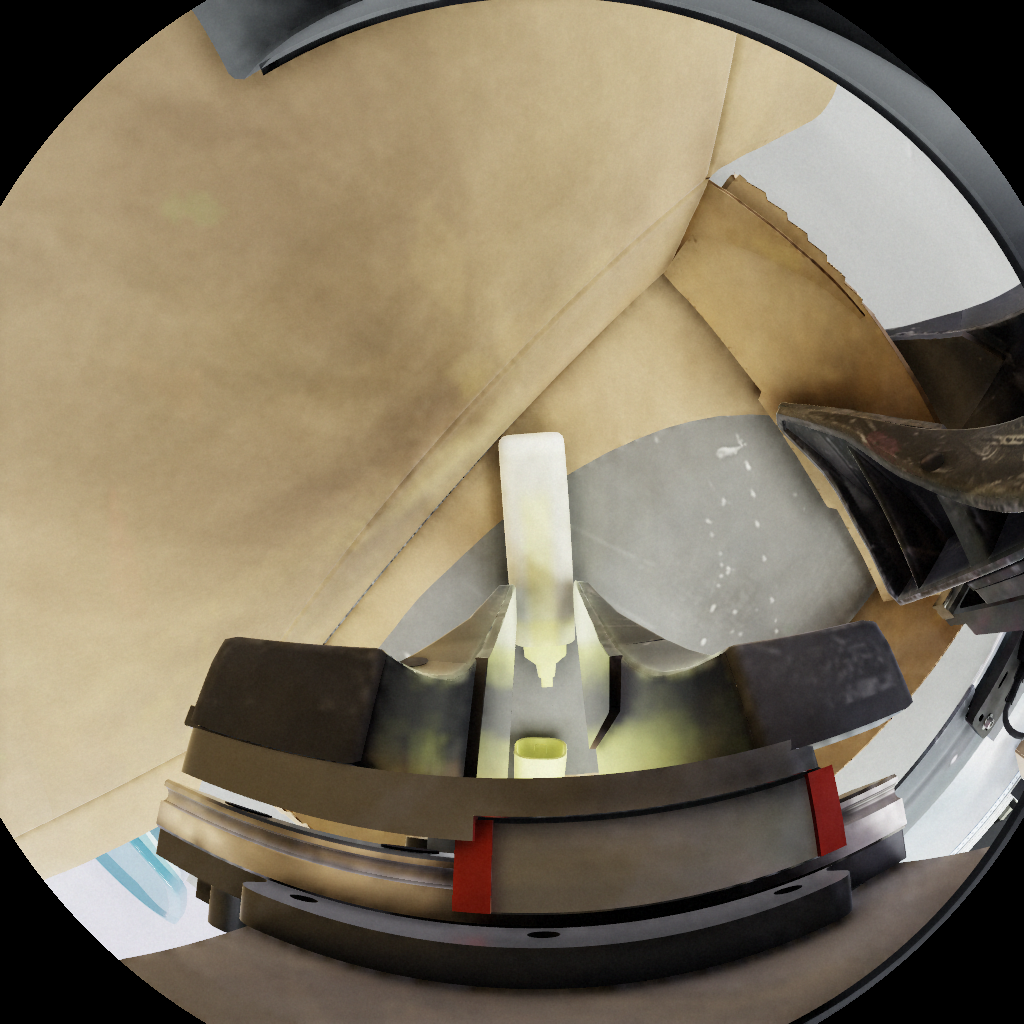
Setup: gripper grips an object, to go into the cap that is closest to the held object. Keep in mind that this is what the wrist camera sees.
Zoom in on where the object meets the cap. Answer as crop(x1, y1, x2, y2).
crop(480, 570, 670, 760)
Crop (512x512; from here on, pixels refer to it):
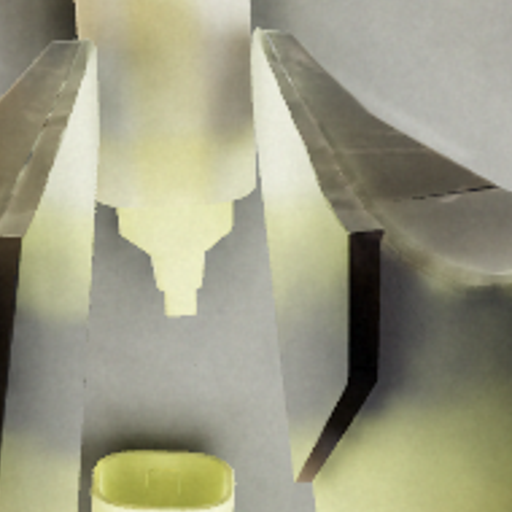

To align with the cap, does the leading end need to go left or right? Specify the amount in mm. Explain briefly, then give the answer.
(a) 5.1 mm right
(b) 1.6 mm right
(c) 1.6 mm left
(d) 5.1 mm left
Leading end at (181, 313), cap at (163, 480)
Gap along the axis ≈ 34.8 mm
Pushed straight in, it lands at (172, 480)
Its miss has a component of 9.4 px right
Scale that way ≈ 6.03 px/mm
Offset = 9.4 / 6.03 = 1.6 mm
So: c

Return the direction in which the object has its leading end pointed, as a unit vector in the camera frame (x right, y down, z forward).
[0.08, 0.98, 0.16]

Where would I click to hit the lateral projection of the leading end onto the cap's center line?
(170, 313)

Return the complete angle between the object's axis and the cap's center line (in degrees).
5 deg
